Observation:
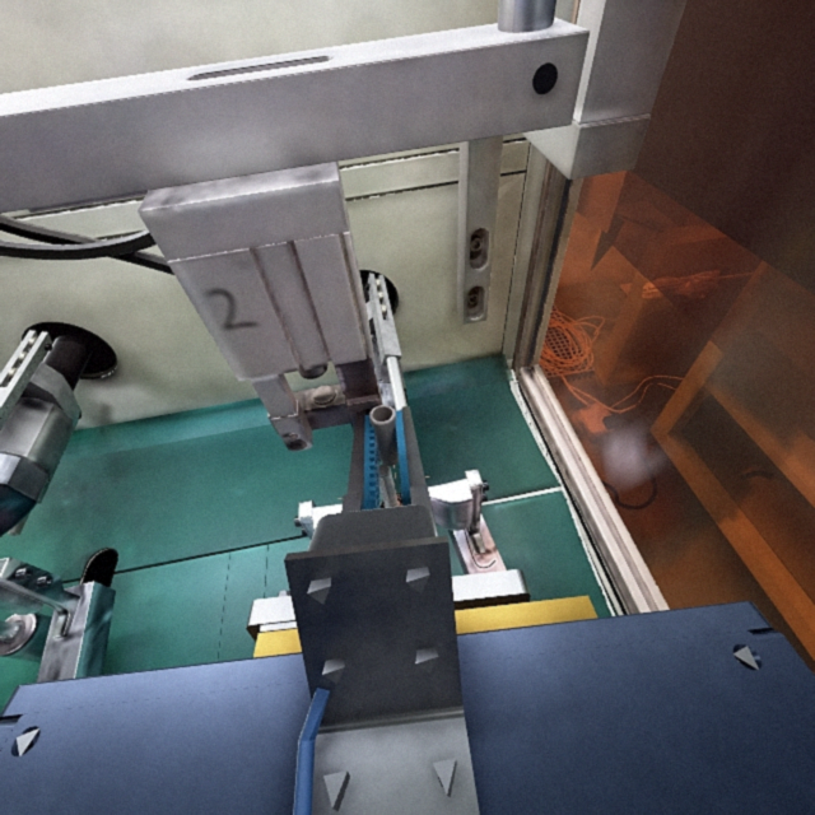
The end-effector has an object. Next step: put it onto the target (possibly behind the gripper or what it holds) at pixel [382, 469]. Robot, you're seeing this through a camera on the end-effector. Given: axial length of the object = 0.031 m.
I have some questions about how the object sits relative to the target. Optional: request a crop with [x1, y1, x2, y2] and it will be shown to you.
[310, 380, 440, 510]
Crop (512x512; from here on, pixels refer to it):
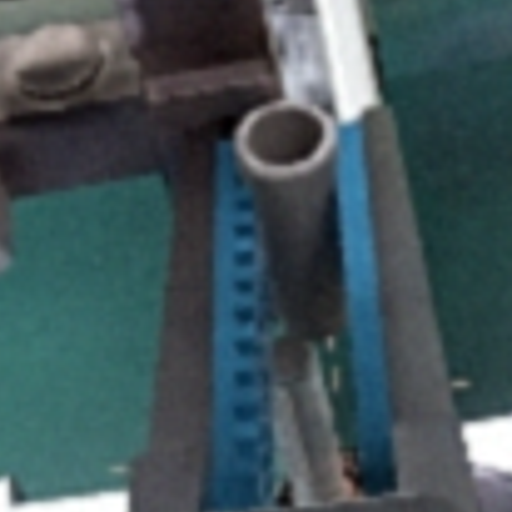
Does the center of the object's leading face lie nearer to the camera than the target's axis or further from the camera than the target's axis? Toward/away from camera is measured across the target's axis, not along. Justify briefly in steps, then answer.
Bottom at [315, 309], target at [286, 356]
Gap along the axis ≈ 6.9 mm
Pushed straight on, it lands at [321, 339]
Its miss has a component of 7.5 px further from the camera
Scale that way ≈ 7.13 px/mm
Offset = 7.5 / 7.13 = 1.1 mm
So: further
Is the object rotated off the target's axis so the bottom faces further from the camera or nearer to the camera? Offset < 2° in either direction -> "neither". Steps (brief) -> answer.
If it were straight, the object would be seen about 32° from end-on
It's seen about 37° from end-on
Its upper end leans 37 - 32 = 5° further from the camera, so its bottom points nearer to the camera
So: nearer
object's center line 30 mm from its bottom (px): [285, 138]
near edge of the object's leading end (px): [322, 341]
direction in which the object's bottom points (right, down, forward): [0.07, 0.68, 0.73]
